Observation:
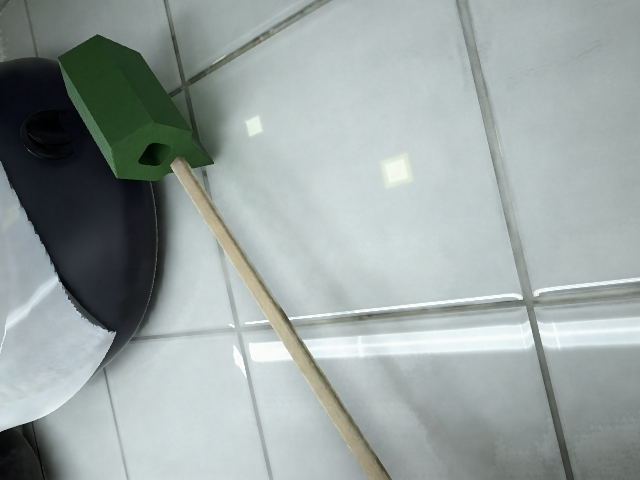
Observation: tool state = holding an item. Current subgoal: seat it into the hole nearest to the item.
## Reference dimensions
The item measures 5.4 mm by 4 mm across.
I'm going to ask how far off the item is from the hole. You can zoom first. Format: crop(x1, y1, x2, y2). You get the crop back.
crop(90, 120, 220, 250)
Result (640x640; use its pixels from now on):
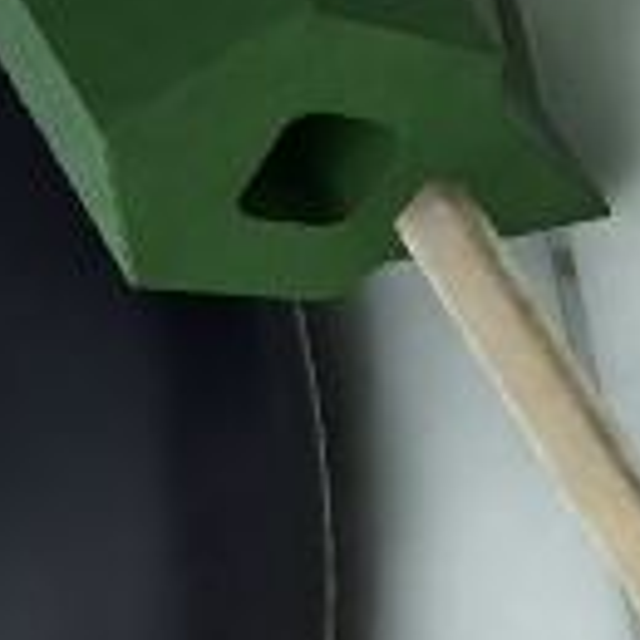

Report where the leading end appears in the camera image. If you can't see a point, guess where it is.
(431, 207)

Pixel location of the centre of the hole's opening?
(321, 171)

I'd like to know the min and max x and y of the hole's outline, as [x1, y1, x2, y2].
[226, 106, 413, 229]

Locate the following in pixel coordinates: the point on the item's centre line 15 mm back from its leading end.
(529, 360)

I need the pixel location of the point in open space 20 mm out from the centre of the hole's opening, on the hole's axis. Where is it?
(453, 382)

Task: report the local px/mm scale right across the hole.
14.4

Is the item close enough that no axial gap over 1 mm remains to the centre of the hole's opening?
no

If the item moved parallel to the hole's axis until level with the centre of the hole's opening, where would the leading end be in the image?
(404, 164)

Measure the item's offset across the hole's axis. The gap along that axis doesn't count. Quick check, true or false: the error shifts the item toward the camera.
False

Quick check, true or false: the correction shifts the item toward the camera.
True

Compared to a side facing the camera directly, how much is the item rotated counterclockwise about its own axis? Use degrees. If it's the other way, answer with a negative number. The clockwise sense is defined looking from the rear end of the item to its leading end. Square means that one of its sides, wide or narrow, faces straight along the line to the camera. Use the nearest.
32

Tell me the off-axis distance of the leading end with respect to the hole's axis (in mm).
6 mm

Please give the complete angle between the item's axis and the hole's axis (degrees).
0 degrees
